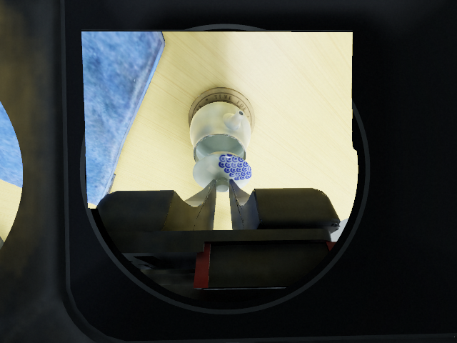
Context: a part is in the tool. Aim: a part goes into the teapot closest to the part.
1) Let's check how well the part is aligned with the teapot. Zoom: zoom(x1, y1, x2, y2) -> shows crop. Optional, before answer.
zoom(170, 130, 270, 230)
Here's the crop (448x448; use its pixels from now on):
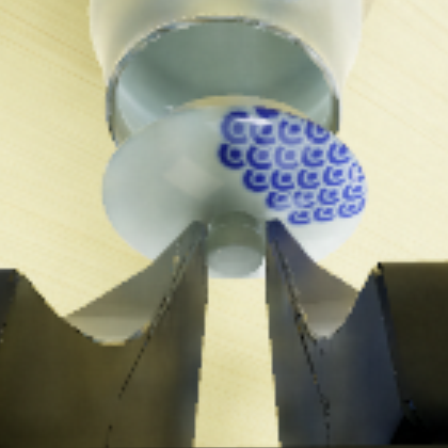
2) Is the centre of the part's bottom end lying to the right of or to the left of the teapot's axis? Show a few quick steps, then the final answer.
Leading end at (235, 170), teapot at (224, 120)
Gap along the axis ≈ 15.4 mm
Pushed straight in, it lands at (235, 131)
Its miss has a component of 12.0 px to the right
Scale that way ≈ 3.77 px/mm
Offset = 12.0 / 3.77 = 3.2 mm
So: right
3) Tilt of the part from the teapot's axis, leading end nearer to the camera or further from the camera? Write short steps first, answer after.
If it were straight, the part would be seen about 43° from end-on
It's seen about 48° from end-on
Its tail end leans 48 - 43 = 5° further from the camera, so its leading end points nearer to the camera
So: nearer
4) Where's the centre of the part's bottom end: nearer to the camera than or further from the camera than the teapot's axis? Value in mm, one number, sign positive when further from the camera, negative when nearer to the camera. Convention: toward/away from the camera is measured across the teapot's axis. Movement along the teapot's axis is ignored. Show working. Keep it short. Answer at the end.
Leading end at (235, 170), teapot at (224, 120)
Gap along the axis ≈ 15.4 mm
Pushed straight in, it lands at (235, 131)
Its miss has a component of 10.1 px further from the camera
Scale that way ≈ 2.93 px/mm
Offset = 10.1 / 2.93 = 3.4 mm
So: 3.4
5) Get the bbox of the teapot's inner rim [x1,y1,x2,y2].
[113, 23, 333, 197]
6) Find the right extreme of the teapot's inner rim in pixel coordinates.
(334, 123)
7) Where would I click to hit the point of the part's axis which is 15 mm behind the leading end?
(234, 217)
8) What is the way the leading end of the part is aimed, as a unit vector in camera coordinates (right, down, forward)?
[-0.01, -0.75, 0.66]
